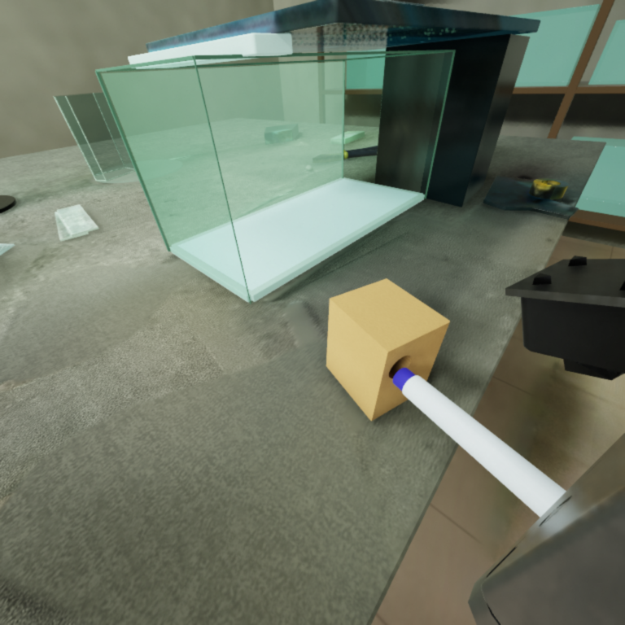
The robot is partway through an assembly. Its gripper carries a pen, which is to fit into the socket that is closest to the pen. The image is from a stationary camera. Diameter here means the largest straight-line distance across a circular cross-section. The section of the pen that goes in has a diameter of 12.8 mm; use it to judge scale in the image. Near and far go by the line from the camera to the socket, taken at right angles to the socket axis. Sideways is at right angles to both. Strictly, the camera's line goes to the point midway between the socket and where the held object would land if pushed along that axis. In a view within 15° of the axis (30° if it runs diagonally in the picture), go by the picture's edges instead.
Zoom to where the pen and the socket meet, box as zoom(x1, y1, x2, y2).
zoom(340, 310, 480, 450)
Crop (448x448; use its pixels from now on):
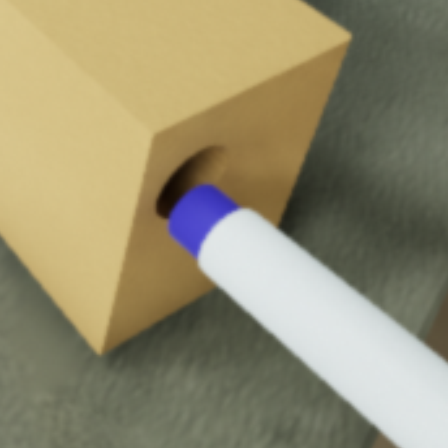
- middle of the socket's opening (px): x=192, y=182
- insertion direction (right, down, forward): [-0.51, -0.54, 0.68]
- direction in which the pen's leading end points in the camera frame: [-0.49, -0.45, 0.75]
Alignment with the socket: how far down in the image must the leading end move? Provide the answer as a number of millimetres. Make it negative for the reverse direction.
-4
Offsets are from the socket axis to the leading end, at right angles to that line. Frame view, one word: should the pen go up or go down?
up
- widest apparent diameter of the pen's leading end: 67 px
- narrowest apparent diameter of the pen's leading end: 33 px
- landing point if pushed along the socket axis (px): x=177, y=196
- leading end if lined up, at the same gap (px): x=207, y=196
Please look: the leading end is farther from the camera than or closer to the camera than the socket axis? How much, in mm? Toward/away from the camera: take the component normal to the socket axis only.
closer, 1 mm
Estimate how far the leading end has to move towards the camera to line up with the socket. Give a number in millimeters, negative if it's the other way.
-1
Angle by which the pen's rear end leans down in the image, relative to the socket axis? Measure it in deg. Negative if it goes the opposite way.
-3
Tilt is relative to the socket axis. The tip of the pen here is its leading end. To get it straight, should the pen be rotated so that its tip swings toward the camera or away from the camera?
Toward the camera
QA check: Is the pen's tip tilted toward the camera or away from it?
The tip is tilted 6° away from the camera.
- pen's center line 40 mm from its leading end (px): x=402, y=388
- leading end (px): x=191, y=210
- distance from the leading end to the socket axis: 4 mm
